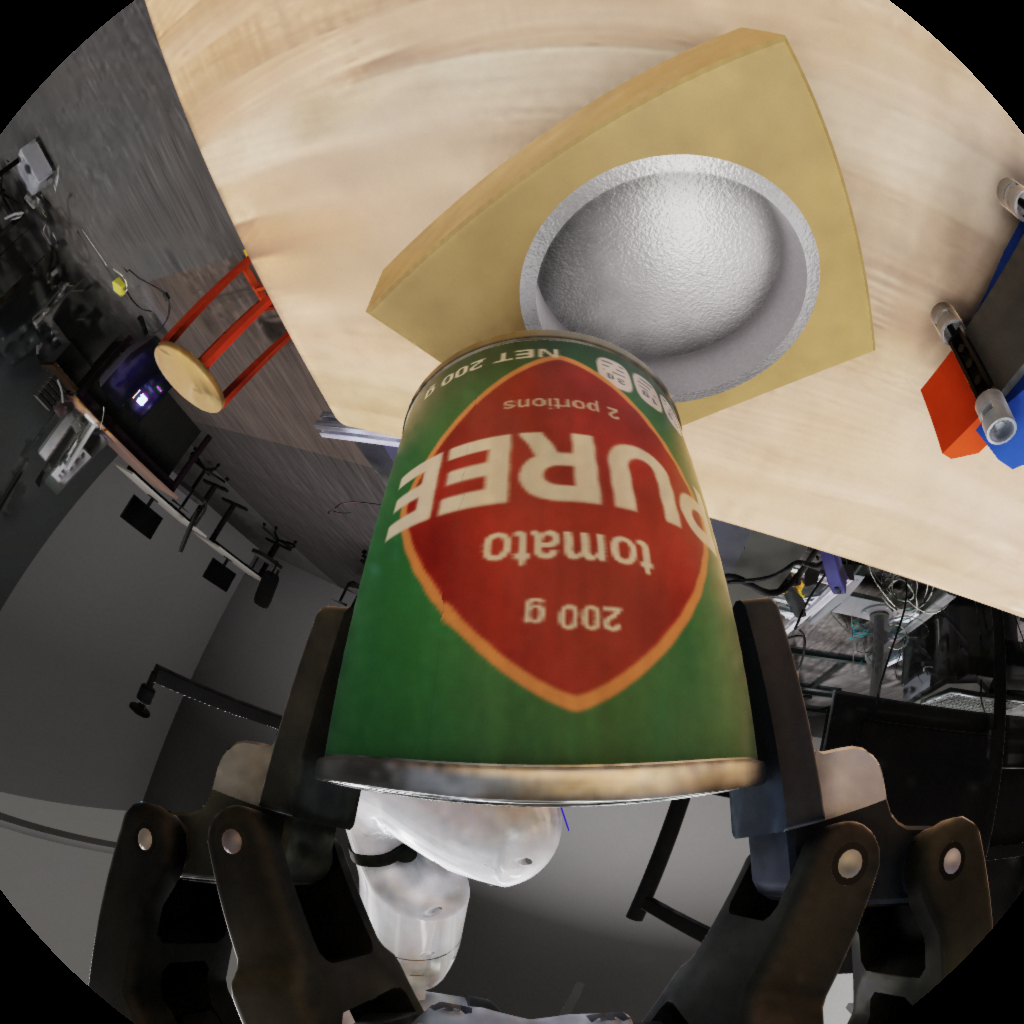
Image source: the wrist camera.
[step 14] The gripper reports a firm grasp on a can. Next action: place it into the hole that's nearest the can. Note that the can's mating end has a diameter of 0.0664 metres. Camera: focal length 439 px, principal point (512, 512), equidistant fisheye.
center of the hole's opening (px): (678, 303)
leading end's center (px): (542, 453)
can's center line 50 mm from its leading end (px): (543, 657)
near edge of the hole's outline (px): (668, 171)
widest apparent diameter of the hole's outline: 273 px
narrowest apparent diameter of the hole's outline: 220 px
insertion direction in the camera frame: [0.02, -0.89, 0.45]
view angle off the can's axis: 44°
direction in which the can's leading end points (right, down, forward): [0.04, -0.78, 0.63]
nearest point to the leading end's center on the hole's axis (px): (708, 385)

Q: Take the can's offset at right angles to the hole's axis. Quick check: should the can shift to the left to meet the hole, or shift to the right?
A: It should shift to the right.

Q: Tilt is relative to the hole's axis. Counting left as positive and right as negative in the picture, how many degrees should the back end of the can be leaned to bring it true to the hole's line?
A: 2°

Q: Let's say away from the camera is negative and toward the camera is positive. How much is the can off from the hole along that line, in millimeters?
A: -16.1 mm

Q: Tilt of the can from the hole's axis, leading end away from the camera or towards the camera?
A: away

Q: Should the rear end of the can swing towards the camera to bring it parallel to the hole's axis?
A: no
